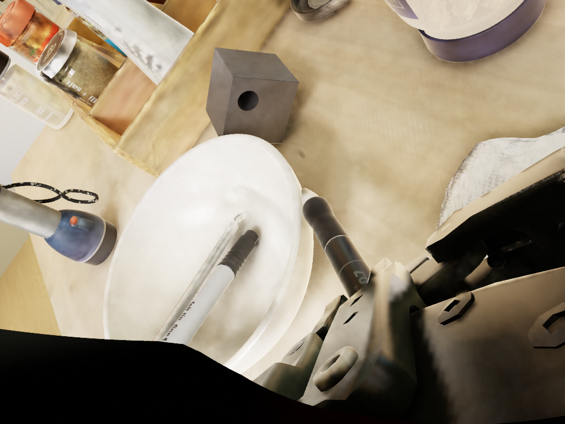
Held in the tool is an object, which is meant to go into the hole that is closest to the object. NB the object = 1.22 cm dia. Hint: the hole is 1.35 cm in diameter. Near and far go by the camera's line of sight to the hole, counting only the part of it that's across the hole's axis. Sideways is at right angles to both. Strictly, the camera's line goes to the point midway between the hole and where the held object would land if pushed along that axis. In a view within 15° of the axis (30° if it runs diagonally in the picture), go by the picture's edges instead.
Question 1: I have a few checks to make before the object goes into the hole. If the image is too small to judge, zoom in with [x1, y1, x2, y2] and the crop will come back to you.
[180, 10, 480, 310]
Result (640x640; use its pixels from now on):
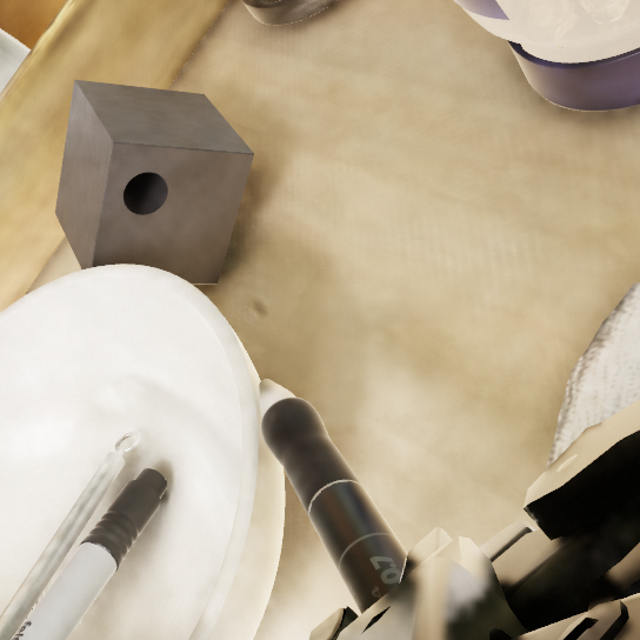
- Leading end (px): [265, 383]
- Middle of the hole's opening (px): [145, 193]
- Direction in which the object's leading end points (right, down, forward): [-0.25, -0.52, 0.81]
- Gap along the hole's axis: 92.9 mm
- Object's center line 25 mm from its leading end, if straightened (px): [313, 461]
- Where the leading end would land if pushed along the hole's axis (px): [138, 182]
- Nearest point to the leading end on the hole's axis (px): [272, 395]
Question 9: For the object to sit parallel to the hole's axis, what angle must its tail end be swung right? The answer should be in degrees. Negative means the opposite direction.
1
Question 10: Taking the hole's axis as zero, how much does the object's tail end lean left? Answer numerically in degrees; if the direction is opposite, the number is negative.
1
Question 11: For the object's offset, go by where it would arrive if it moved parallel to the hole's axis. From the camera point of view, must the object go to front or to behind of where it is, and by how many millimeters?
To behind, 4.4 mm
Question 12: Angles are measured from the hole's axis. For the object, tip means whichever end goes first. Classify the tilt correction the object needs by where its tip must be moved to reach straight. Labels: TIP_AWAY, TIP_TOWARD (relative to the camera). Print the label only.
TIP_TOWARD
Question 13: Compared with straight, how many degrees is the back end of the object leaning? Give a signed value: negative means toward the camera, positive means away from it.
-13°
